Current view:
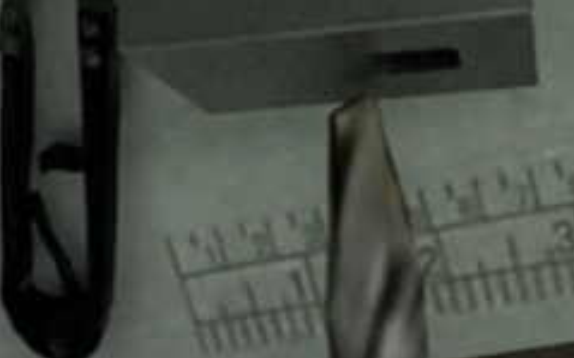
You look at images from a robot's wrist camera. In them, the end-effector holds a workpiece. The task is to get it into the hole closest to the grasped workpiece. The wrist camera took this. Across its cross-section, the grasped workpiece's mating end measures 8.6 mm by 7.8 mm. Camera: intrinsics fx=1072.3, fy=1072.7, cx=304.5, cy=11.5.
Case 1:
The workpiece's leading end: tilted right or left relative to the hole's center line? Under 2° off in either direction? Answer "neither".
neither

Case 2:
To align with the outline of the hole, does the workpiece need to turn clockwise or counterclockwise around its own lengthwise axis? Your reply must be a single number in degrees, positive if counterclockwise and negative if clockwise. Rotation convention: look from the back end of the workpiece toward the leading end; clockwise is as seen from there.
17

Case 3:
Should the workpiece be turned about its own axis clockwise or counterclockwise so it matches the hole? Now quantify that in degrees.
17° counterclockwise

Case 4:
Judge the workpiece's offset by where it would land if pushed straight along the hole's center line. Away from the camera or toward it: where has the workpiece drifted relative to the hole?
Away from it

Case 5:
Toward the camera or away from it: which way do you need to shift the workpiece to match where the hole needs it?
Toward

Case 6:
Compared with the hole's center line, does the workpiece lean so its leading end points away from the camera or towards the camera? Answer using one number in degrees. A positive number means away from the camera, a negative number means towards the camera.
-14

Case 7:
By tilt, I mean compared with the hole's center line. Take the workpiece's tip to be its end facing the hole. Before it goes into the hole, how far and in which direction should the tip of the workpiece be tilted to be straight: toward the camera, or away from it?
14° away from the camera
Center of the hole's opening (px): (413, 61)
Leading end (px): (361, 88)
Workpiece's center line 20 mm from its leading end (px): (368, 253)
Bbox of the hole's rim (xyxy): [364, 48, 462, 74]
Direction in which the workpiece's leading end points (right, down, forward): [-0.04, -1.00, 0.08]
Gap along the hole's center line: 1 mm
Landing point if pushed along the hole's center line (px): (360, 80)
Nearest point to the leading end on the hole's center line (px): (414, 70)
